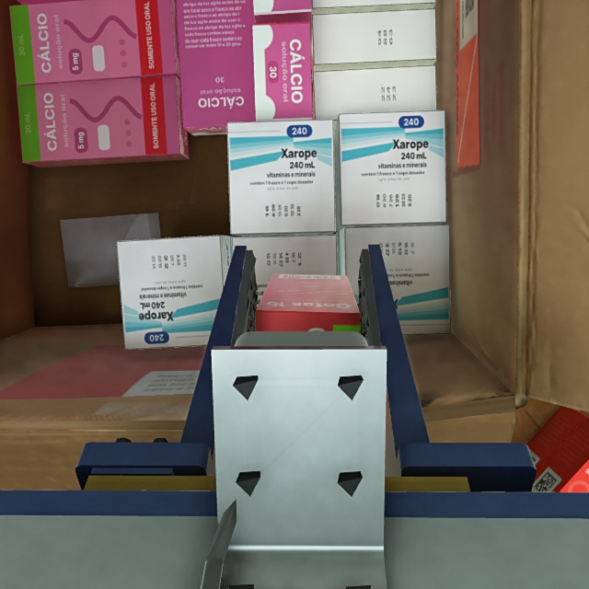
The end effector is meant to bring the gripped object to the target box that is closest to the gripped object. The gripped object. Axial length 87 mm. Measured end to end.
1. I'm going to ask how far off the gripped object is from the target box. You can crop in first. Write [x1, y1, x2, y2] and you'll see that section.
[170, 220, 440, 490]
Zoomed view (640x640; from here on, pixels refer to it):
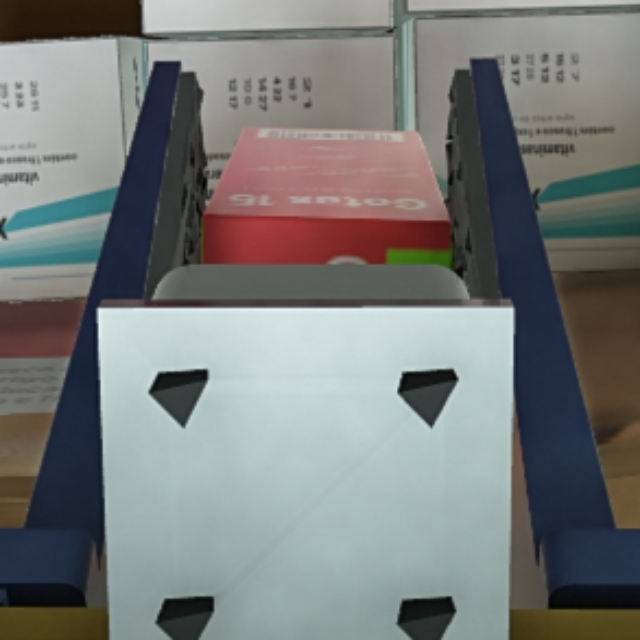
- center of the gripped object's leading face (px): [328, 231]
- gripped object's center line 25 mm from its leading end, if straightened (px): [327, 247]

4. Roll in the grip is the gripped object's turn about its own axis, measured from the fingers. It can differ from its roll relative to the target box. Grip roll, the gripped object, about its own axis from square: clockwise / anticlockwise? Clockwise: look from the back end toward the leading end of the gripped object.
clockwise
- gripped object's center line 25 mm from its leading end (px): [327, 260]

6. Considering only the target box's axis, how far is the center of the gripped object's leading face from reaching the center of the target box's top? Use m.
Can't tell exactly from nearly end-on: about 0.0600 to 0.0990 m. A side view would settle it.

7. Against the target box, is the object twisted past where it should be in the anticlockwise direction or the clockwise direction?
clockwise

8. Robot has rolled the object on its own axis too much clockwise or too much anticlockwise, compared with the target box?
clockwise
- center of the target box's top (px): [273, 168]

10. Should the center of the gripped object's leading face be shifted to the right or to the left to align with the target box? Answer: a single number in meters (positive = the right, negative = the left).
-0.0142

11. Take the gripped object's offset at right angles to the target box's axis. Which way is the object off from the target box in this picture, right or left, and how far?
Right, 14.2 mm
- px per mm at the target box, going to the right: 4.1
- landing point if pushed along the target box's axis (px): [331, 192]
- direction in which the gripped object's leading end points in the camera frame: [0.03, -0.17, 0.99]
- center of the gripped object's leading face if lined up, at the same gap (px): [253, 200]

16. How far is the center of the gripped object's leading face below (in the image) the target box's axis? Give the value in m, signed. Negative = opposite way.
0.0060

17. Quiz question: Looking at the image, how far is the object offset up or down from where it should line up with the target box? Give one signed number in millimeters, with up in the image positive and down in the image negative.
-6.0 mm

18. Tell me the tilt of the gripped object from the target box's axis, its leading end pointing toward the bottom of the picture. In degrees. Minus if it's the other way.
-5.3

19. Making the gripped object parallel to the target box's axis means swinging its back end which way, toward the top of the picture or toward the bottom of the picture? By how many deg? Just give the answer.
up, 5.3°
